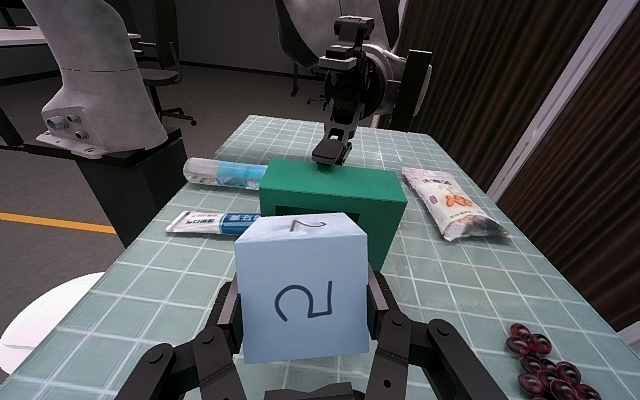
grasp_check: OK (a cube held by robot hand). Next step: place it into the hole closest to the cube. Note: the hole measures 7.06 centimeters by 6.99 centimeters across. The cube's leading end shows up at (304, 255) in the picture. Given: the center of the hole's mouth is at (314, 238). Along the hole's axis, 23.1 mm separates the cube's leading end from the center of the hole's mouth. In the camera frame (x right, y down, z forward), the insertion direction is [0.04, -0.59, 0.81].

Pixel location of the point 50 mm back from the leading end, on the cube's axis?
(304, 283)
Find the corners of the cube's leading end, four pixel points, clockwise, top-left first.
(258, 217), (344, 212), (346, 291), (264, 297)
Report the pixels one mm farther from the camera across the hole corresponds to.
0.8
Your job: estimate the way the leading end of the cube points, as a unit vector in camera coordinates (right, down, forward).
[-0.07, -0.11, 0.99]
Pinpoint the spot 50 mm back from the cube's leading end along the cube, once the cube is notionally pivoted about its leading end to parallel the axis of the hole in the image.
(296, 314)
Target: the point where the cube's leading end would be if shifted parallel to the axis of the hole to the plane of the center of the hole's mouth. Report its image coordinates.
(306, 235)
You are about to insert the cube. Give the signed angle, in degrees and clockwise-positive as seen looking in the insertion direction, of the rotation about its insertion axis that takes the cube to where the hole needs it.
+7.3°
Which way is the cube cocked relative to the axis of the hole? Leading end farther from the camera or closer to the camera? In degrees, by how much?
farther, 30.4 degrees
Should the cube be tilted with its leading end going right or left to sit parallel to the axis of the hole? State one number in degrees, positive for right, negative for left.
3.5
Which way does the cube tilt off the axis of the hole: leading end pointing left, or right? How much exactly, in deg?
left, 3.5 degrees
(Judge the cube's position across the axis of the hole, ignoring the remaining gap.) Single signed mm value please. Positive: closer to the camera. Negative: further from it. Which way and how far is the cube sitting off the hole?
3.3
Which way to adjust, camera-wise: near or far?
Far.
